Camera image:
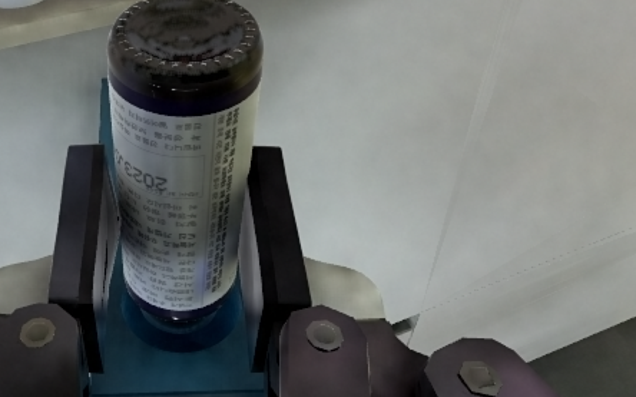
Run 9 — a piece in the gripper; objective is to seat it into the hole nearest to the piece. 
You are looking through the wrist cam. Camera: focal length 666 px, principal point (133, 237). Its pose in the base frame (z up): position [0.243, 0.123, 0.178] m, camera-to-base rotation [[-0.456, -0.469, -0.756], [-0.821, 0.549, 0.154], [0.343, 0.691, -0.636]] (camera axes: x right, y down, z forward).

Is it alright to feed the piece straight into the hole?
No. Move the piece 1.9 mm to the far side. Then slide it straight in.
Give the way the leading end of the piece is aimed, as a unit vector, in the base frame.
[-0.90, 0.44, -0.02]
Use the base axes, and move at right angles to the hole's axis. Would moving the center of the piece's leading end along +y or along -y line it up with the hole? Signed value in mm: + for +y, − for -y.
-1.1
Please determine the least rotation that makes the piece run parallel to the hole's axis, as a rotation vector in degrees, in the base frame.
[1, 1, 0]
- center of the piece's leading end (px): (178, 299)
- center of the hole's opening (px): (181, 301)
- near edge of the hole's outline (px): (180, 352)
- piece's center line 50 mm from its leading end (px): (182, 131)
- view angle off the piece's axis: 35°
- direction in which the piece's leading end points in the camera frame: [0.04, 0.65, 0.76]
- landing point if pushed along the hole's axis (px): (178, 307)
